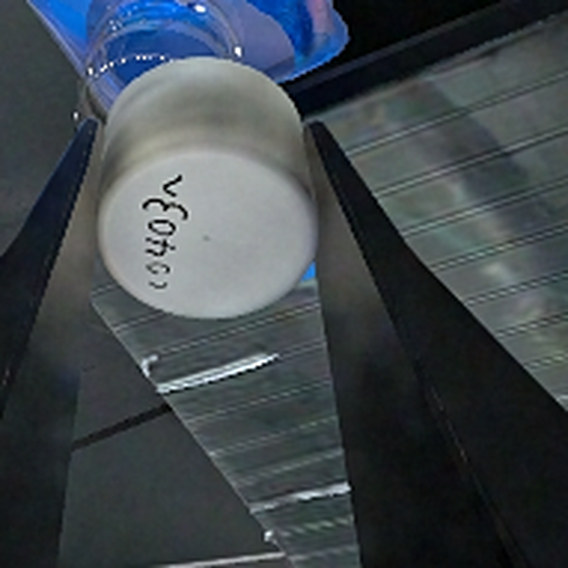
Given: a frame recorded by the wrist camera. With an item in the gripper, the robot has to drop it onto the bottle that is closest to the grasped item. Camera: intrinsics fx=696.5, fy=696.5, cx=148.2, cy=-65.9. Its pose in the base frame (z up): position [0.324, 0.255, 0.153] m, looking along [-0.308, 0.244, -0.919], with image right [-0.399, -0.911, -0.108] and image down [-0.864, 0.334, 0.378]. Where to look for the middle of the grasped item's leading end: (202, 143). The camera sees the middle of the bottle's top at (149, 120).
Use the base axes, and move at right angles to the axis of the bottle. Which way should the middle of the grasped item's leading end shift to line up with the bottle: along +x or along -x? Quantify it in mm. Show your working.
Move right ≈ -11.7 mm, along [-0.47, -0.88, 0.00]
Move to the far side ≈ 1.5 mm, along [-0.88, 0.47, 0.00]
x: -11.7 × -0.47 + 1.5 × -0.88 = 4.2 mm
Final answer: +x, 4.2 mm
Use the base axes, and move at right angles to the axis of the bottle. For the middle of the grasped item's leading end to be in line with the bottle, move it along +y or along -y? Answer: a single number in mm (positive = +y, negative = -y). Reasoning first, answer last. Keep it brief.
Move right ≈ -11.7 mm, along [-0.47, -0.88, 0.00]
Move to the far side ≈ 1.5 mm, along [-0.88, 0.47, 0.00]
y: -11.7 × -0.88 + 1.5 × 0.47 = 11.0 mm
Final answer: 11.0
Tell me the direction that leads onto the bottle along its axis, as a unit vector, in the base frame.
[0.00, 0.00, -1.00]
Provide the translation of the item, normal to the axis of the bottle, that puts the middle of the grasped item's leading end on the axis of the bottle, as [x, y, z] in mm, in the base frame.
[4.2, 11.0, 0.0]
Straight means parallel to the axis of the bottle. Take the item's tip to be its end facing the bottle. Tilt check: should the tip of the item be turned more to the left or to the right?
right
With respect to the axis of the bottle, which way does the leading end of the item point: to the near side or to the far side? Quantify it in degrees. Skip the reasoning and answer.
Far side, 2°
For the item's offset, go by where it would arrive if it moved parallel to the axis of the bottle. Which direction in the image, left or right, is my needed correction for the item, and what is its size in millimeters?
Left, 11.7 mm
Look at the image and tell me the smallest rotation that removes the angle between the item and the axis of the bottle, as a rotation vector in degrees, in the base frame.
[-4, 0, 0]
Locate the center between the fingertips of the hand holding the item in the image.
(196, 128)
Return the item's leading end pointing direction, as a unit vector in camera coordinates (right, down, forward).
[0.05, -0.35, 0.94]
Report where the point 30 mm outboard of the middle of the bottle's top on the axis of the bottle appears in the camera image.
(130, 227)
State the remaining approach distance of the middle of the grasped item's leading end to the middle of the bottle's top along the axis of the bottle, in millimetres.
6.9 mm
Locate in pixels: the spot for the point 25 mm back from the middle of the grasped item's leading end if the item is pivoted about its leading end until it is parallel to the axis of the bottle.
(197, 239)
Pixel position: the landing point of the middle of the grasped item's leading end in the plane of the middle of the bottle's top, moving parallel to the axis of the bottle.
(204, 122)
